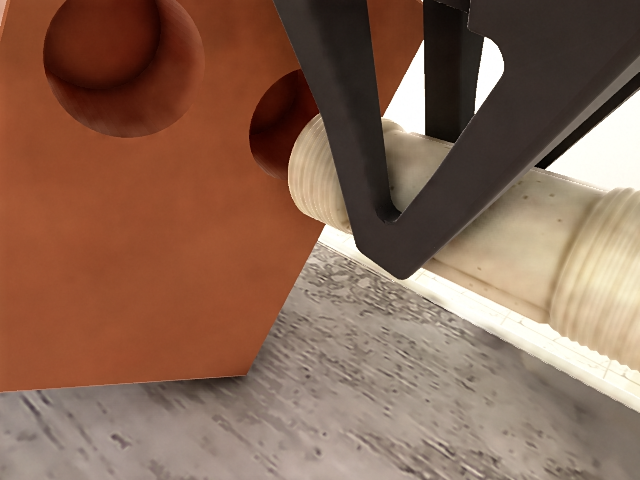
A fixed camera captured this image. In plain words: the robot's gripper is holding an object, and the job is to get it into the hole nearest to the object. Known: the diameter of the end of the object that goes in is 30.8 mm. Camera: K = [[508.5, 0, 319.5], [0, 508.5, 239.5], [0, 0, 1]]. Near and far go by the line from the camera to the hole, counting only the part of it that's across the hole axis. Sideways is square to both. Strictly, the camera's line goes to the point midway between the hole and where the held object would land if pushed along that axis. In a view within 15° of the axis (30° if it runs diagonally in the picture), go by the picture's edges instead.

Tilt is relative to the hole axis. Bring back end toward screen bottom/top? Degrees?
Toward screen bottom, 14°
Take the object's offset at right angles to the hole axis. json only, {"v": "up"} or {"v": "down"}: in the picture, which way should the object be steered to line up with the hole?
{"v": "up"}
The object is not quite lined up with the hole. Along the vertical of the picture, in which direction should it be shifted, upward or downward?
Upward
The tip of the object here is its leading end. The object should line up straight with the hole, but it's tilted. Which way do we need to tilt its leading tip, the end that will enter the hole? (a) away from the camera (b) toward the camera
a
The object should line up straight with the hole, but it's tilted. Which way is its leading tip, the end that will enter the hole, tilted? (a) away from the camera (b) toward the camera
b
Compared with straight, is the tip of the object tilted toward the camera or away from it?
The tip is tilted 6° toward the camera.
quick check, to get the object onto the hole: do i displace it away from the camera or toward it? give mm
toward the camera, 4 mm
